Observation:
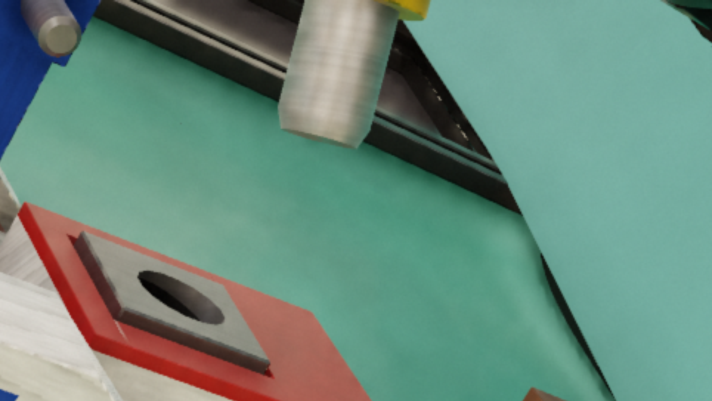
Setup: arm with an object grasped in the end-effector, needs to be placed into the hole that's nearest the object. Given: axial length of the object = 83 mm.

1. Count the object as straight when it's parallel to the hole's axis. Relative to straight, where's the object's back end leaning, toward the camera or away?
It's leaning away from the camera.

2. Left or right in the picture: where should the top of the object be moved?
Right

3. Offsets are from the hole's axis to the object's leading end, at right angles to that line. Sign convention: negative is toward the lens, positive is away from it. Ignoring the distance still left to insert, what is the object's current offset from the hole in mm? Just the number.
-3.5

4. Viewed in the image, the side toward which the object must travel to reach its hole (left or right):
Left

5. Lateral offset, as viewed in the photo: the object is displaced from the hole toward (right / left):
Right
